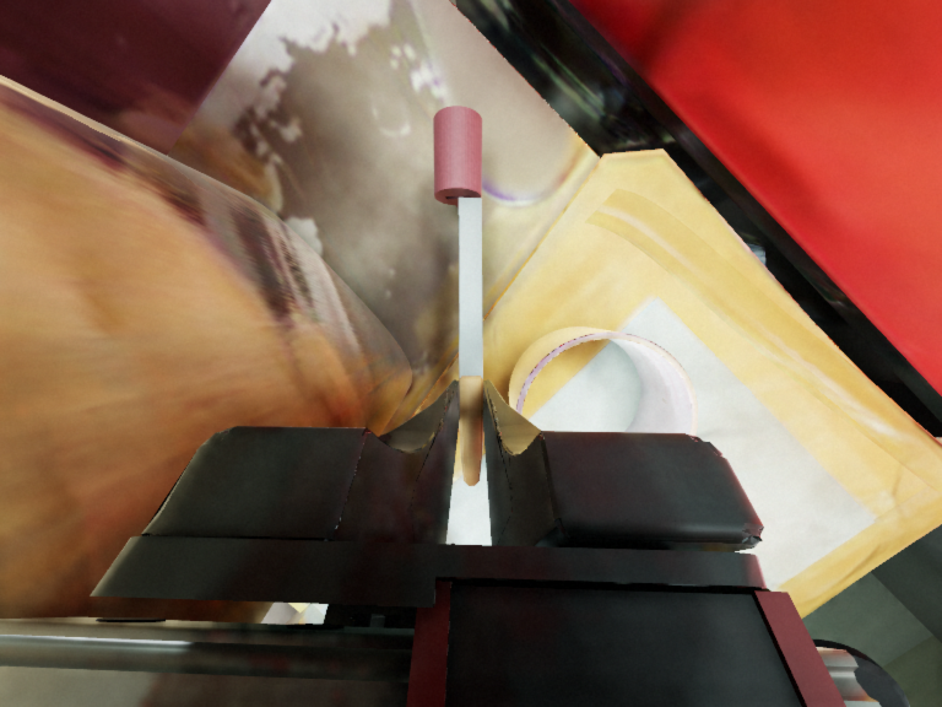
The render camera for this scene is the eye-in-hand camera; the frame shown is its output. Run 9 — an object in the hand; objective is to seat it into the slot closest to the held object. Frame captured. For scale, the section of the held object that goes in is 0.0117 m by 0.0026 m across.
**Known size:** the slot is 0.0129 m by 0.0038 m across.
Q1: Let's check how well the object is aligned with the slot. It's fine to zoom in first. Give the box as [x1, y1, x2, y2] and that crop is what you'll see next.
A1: [420, 160, 550, 290]
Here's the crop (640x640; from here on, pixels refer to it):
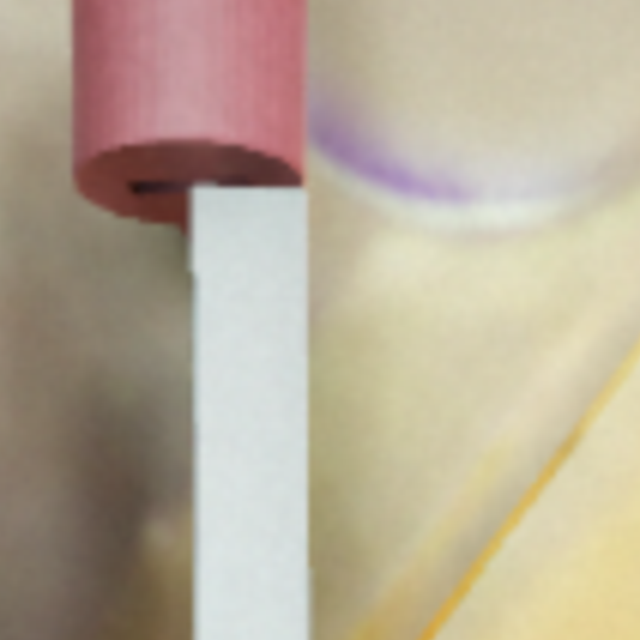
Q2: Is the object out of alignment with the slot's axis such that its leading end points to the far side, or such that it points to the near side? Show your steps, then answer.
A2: If it were straight, the object would be seen about 71° from end-on
It's seen about 61° from end-on
Its rear end leans 71 - 61 = 10° to the near side, so its leading end points to the far side
Final answer: Far side
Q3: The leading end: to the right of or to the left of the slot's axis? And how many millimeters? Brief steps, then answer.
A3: Leading end at [248, 192], slot at [189, 186]
Gap along the axis ≈ 2.2 mm
Pushed straight in, it lands at [248, 168]
Its miss has a component of 59.4 px right
Scale that way ≈ 9.65 px/mm
Offset = 59.4 / 9.65 = 6.2 mm
Final answer: 6.2 mm right
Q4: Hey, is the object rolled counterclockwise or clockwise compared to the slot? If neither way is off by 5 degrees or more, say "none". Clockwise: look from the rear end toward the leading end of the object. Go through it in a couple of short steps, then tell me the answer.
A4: Across its leading end, its midline runs from [191, 190] to [305, 194]
Matched to the slot, that would run from [192, 197] to [304, 186]
So it's rolled about 13° clockwise
Final answer: Clockwise
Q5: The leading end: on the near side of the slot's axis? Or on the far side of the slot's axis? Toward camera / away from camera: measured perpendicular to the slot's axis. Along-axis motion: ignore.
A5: Near side
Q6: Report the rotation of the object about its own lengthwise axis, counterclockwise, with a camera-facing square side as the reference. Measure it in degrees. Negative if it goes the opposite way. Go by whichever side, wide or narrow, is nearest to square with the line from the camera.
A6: -4
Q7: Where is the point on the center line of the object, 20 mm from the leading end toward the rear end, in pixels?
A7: [249, 385]
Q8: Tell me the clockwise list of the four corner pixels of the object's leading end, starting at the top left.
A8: [191, 183], [306, 187], [303, 200], [191, 196]
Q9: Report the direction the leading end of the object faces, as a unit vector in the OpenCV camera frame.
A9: [0.00, -1.00, 0.03]
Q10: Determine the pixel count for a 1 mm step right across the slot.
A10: 9.5
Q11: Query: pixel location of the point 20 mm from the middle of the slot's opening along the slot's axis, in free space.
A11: [188, 384]
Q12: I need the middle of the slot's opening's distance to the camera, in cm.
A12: 17.5 cm
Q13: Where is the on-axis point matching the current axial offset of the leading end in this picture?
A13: [189, 208]
